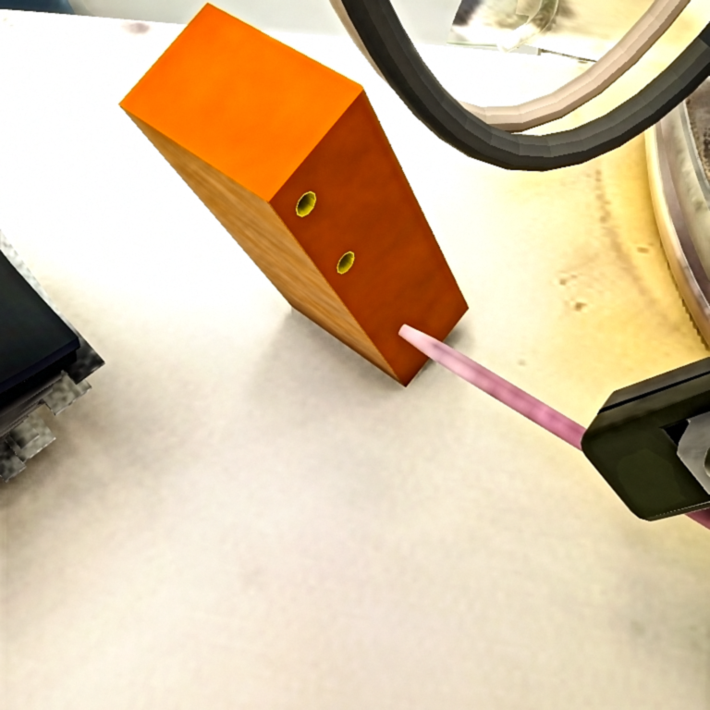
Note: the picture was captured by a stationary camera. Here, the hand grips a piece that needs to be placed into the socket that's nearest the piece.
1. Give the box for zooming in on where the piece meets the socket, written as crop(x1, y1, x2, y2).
crop(270, 170, 550, 450)
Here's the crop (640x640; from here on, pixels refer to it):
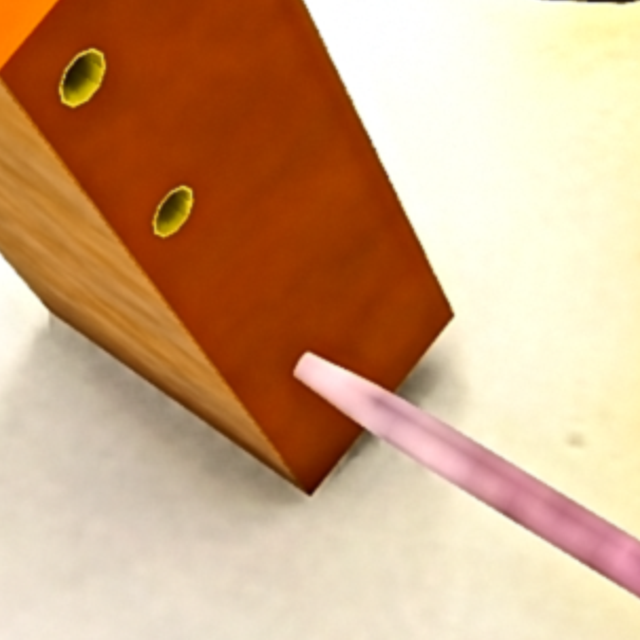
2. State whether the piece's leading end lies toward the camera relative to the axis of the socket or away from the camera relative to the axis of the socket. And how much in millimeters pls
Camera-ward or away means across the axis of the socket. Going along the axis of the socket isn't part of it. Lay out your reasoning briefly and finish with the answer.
Leading end at x=301, y=363, socket at x=173, y=211
Gap along the axis ≈ 21.9 mm
Pushed straight in, it lands at x=132, y=249
Its miss has a component of 13.7 px toward the camera
Scale that way ≈ 5.4 px/mm
Offset = 13.7 / 5.4 = 2.5 mm
Answer: toward, 2.5 mm
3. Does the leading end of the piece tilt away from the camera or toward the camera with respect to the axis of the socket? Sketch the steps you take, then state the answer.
If it were straight, the piece would be seen about 64° from end-on
It's seen about 74° from end-on
Its tail end leans 74 - 64 = 10° away from the camera, so its leading end points toward the camera
Answer: toward
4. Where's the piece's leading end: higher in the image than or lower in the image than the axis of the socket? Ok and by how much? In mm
lower, 5.2 mm
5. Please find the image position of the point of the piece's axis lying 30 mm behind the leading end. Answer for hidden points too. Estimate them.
x=583, y=535
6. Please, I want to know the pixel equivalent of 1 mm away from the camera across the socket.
5.4
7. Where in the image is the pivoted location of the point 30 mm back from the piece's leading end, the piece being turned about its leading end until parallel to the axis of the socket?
x=562, y=540
